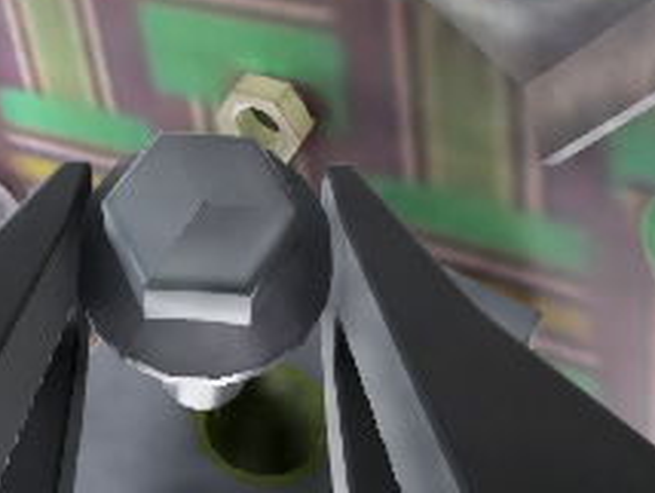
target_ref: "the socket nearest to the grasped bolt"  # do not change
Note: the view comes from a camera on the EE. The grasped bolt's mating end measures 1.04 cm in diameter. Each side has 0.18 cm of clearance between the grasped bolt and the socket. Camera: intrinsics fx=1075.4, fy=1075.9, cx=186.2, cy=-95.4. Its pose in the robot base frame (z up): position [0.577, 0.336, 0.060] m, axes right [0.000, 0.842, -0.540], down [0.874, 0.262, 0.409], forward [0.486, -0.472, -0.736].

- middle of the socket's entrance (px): x=263, y=420
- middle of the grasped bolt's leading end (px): x=204, y=366
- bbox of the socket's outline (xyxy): [204, 369, 321, 475]
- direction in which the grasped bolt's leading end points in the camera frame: [0.01, 0.71, 0.71]
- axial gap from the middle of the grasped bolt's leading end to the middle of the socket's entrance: 9 mm
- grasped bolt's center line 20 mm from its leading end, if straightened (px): x=205, y=238
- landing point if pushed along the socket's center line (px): x=203, y=418
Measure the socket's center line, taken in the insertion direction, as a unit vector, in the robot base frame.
[1.00, 0.00, 0.00]
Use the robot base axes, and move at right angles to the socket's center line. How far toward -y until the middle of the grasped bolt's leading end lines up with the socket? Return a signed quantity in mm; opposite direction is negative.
-6
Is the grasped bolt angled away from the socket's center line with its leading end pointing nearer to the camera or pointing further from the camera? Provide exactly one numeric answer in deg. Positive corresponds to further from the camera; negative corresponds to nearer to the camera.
15.9
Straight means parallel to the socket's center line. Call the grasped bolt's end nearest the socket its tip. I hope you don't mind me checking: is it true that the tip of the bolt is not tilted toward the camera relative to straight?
Yes
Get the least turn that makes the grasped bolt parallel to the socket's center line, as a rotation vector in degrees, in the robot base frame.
[0, -14, 8]
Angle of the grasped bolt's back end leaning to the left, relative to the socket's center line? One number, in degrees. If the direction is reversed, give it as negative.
-0.2
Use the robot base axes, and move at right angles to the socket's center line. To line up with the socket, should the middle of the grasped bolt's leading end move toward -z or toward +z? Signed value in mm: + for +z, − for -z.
-4
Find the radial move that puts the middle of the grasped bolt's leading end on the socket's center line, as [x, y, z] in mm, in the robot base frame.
[0.0, 6.0, -3.6]
